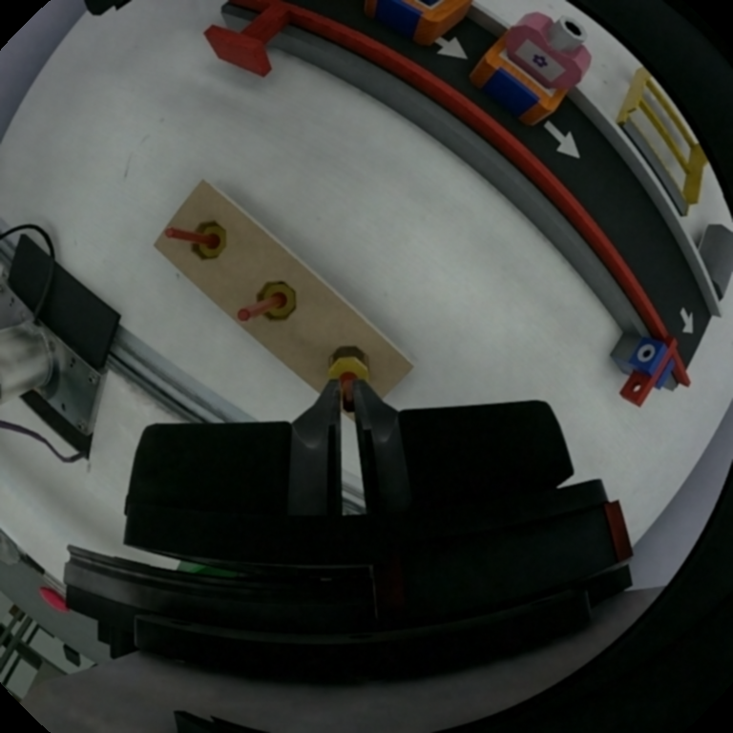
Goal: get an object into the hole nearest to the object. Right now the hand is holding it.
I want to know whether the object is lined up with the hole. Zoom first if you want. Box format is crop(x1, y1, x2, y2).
crop(300, 300, 400, 400)
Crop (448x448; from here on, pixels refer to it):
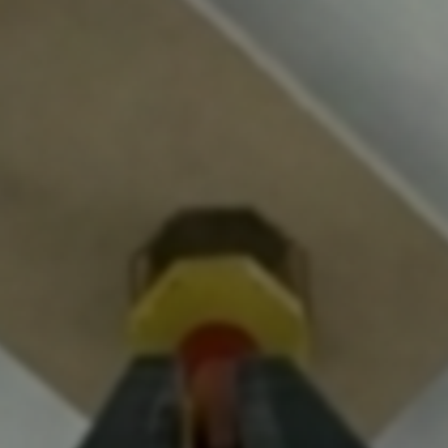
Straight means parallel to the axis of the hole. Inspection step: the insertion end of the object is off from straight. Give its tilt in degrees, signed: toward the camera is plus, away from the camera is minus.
-4°
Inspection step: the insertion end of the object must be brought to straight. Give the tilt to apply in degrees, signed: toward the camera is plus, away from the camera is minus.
4°
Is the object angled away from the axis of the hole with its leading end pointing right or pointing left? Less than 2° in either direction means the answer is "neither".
neither
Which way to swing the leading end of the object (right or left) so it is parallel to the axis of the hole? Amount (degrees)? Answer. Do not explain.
0°
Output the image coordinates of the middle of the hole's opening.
[220, 291]
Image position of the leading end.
[215, 311]
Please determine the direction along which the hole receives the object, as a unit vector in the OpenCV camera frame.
[-0.07, -0.27, 0.96]
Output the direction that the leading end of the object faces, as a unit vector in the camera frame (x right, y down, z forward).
[-0.07, -0.21, 0.98]
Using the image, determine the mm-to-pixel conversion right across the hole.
6.9
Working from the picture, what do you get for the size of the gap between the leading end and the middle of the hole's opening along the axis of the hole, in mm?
12
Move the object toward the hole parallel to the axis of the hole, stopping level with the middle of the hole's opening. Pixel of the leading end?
[214, 287]
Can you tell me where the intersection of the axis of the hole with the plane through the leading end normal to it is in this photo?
[221, 315]
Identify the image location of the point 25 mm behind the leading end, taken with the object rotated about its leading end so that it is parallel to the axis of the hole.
[218, 368]
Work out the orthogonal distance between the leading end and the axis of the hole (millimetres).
1
